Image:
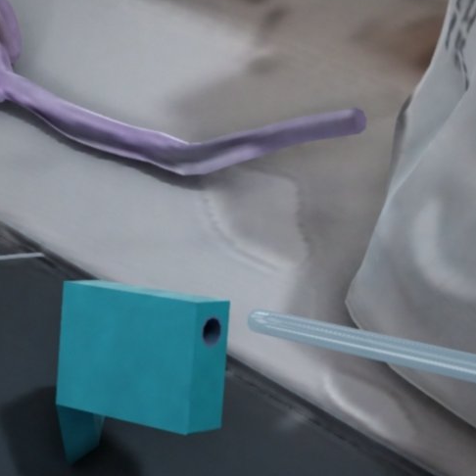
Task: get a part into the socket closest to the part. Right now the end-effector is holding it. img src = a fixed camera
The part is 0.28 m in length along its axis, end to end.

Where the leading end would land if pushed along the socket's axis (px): (210, 312)

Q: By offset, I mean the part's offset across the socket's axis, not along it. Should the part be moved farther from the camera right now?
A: Yes
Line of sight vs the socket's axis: 52°

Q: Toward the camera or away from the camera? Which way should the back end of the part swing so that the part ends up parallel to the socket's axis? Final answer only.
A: Away
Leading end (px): (249, 318)

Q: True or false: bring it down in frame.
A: True

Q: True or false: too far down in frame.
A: False
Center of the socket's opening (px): (211, 331)
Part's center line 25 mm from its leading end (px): (320, 334)
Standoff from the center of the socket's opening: 14.3 mm
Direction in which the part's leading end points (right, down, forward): [-0.77, -0.15, 0.62]
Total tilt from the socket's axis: 3°
